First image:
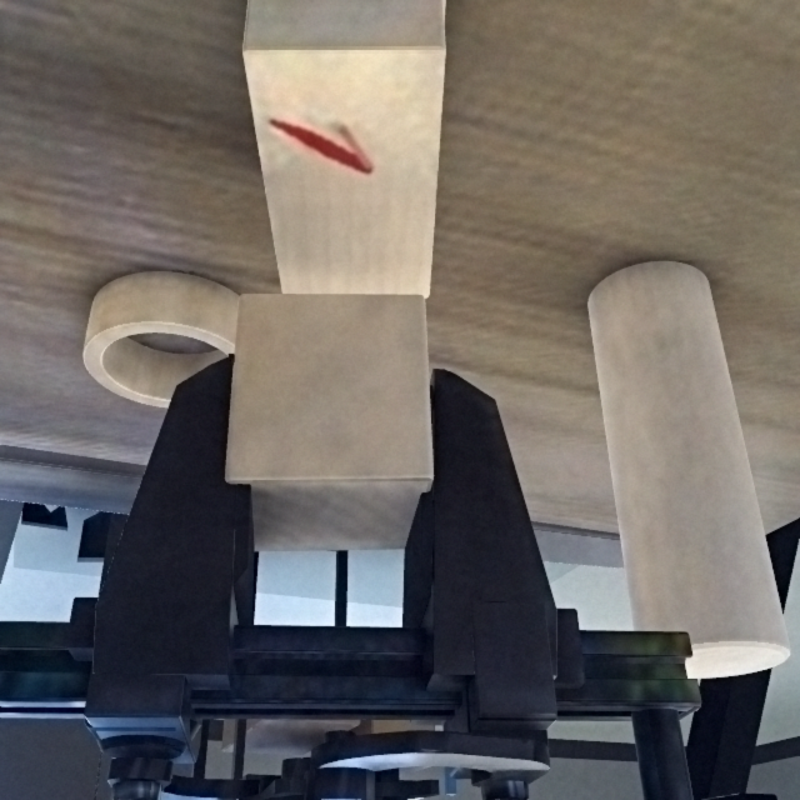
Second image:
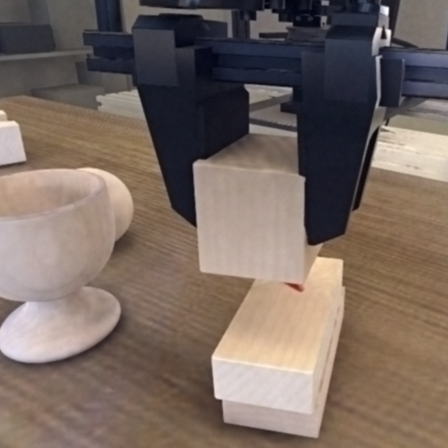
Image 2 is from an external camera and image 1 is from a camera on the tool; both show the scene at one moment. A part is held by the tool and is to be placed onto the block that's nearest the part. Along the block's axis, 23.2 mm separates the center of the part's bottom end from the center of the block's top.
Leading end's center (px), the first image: (331, 344)
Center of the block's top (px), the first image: (351, 195)
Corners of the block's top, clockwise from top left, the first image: (239, 48), (448, 49), (430, 300), (281, 300)
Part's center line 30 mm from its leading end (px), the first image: (325, 512)
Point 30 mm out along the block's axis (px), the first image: (347, 345)
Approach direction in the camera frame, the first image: [-0.01, -0.87, 0.49]
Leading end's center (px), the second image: (268, 252)
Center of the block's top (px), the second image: (288, 299)
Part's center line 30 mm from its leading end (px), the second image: (266, 154)
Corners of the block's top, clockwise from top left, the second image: (270, 250), (344, 258), (313, 373), (209, 356)
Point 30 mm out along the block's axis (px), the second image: (287, 217)
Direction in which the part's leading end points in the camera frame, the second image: [-0.02, 0.93, 0.38]
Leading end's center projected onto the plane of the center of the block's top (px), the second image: (270, 317)
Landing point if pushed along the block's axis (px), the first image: (335, 235)
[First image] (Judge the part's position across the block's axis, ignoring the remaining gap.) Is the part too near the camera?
No
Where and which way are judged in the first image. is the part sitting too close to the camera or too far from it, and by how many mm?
too far from the camera, 10 mm
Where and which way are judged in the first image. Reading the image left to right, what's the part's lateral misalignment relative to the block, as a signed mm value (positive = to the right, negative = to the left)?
-3 mm
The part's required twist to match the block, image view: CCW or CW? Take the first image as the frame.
CCW
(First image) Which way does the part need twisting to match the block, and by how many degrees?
Counterclockwise, 3°
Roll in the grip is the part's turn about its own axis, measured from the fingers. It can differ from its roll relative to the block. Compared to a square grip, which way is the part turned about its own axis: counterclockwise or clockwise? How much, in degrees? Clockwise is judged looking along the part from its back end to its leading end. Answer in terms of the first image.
Counterclockwise, 3°
